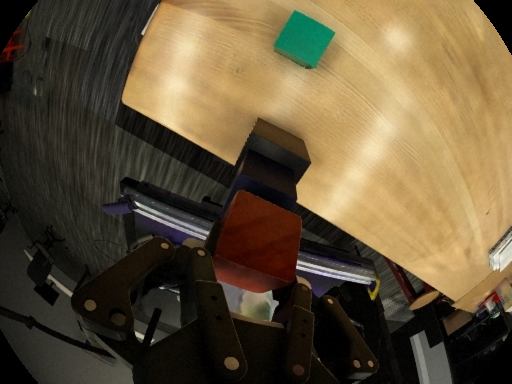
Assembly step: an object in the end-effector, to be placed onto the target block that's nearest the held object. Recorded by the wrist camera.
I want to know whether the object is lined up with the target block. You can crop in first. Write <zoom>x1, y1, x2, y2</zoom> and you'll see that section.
<zoom>180, 120, 370, 310</zoom>
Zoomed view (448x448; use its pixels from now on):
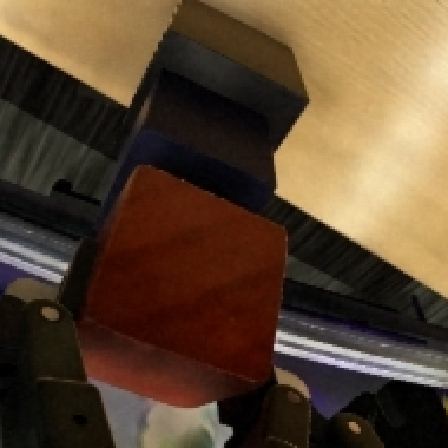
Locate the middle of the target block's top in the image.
(179, 210)
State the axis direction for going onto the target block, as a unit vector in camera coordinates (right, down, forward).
[0.10, -0.55, 0.83]
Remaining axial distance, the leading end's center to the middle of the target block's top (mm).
10.6 mm
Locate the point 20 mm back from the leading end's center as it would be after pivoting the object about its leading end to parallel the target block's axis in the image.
(177, 278)
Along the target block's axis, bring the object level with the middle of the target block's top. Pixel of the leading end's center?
(186, 213)
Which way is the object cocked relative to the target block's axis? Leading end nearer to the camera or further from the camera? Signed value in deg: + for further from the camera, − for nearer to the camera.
-15
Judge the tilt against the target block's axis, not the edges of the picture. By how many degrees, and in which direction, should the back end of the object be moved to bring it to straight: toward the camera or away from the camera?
15°, toward the camera
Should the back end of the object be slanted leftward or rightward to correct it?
It should be slanted rightward.
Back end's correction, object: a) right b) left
a
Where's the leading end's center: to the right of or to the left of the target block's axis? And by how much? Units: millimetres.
2.7 mm right
